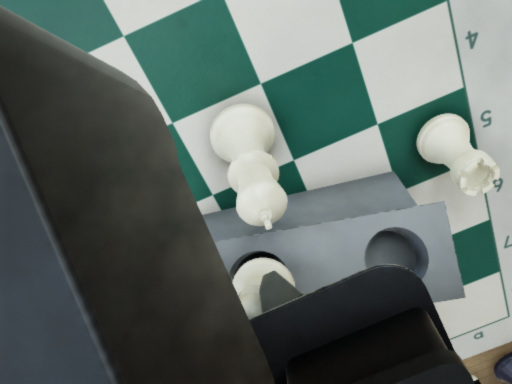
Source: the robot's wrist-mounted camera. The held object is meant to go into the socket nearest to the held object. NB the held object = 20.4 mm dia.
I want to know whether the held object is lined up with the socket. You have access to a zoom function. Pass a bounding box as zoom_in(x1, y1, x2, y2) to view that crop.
zoom_in(210, 240, 330, 360)
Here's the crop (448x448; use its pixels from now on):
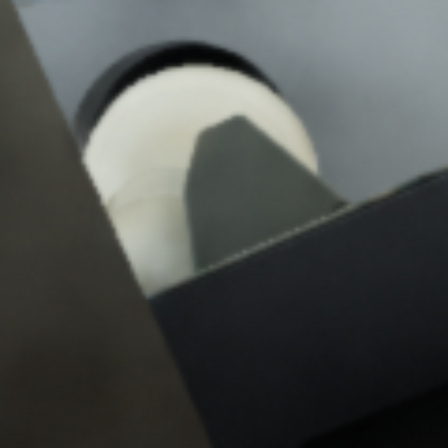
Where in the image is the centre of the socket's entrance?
[182, 157]
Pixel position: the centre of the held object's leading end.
[202, 178]
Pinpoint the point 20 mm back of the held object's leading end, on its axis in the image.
[173, 245]
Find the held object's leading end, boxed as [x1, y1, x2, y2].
[86, 63, 319, 293]
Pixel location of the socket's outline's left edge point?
[66, 157]
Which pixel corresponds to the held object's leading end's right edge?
[319, 180]
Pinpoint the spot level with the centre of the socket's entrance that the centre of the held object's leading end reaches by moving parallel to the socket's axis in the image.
[206, 175]
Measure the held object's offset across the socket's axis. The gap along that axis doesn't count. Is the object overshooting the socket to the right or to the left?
right
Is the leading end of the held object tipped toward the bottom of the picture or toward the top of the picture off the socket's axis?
up
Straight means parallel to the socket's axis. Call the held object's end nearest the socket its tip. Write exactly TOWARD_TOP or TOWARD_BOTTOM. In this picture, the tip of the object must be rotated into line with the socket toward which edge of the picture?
TOWARD_BOTTOM
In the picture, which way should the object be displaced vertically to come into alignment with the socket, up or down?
Up
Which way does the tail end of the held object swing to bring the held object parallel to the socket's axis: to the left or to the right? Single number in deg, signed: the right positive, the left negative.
3
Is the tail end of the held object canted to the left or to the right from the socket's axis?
left
